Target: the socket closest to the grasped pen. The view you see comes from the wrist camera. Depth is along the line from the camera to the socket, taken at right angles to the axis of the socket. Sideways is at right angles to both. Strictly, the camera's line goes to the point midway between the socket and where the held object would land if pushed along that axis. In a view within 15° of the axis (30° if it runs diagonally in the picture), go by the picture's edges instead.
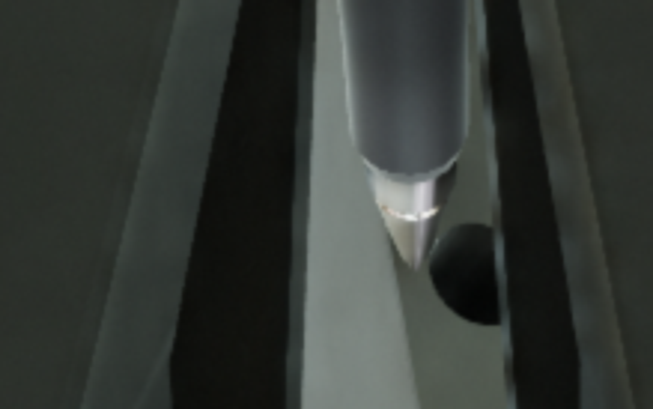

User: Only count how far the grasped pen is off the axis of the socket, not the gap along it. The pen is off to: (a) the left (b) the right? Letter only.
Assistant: a
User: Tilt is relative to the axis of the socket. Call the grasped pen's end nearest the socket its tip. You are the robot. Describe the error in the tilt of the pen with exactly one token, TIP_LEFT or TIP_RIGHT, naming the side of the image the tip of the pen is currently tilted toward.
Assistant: TIP_RIGHT
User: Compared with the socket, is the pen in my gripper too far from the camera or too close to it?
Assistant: It's too close to the camera.
